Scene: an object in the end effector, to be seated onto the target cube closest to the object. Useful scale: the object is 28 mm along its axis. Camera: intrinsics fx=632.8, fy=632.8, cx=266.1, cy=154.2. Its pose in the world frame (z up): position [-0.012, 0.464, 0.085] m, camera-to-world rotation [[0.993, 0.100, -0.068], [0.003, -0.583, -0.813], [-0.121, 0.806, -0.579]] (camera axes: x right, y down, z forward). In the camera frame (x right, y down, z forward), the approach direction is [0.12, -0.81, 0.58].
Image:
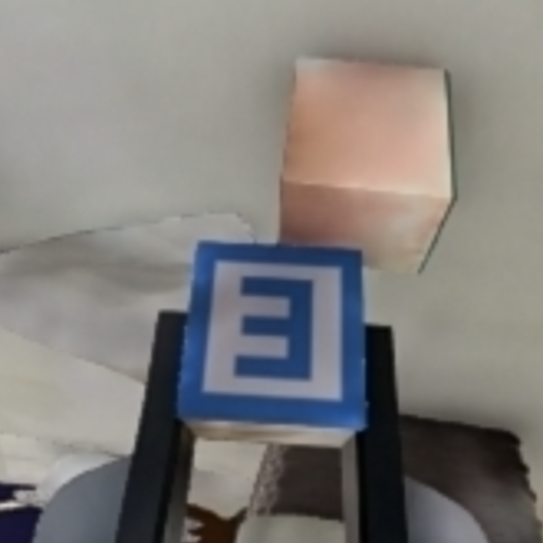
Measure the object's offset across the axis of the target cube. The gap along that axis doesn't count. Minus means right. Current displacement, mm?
13.8 mm
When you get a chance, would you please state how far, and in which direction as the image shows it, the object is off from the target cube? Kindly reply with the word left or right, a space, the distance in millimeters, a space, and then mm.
left 13.8 mm
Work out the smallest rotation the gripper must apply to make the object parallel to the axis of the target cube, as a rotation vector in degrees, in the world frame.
[-5, -4, 0]
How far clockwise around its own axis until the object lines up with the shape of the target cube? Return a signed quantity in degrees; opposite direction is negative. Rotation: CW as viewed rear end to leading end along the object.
0
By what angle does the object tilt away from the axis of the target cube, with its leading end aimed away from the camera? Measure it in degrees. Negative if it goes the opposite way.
-6
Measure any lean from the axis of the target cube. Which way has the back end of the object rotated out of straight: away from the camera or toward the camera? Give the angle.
Away from the camera, 6°
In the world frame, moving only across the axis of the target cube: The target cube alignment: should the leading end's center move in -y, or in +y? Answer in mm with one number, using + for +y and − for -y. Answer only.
+10.6
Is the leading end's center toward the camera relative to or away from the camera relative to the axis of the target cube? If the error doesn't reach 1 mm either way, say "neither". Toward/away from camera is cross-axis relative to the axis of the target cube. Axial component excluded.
away
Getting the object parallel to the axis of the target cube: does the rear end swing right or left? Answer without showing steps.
left
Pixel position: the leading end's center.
(278, 271)
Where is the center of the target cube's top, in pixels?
(357, 232)
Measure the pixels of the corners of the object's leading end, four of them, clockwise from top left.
(196, 238), (363, 247), (346, 299), (210, 291)
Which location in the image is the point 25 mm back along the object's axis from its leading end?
(271, 413)
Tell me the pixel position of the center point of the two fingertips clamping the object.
(275, 335)
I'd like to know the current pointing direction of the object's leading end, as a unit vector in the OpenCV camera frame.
[0.06, -0.86, 0.50]
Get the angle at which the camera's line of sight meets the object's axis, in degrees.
70°
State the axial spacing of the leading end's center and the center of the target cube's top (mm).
4.3 mm
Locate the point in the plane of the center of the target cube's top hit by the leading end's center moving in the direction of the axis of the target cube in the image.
(281, 251)
